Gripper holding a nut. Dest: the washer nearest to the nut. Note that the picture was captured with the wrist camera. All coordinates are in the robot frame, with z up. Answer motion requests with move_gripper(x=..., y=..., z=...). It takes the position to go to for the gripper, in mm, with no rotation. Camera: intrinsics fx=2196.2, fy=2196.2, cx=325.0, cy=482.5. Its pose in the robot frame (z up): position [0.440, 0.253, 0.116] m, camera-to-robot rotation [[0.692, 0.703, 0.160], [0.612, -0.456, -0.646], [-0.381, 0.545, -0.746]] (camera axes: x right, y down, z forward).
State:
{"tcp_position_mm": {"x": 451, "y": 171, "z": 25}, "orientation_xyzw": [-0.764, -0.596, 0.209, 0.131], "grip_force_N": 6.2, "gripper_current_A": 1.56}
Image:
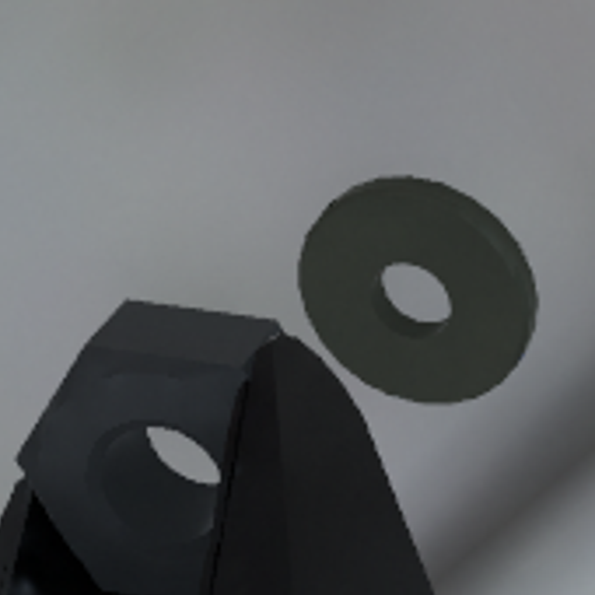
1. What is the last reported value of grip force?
6.2 N
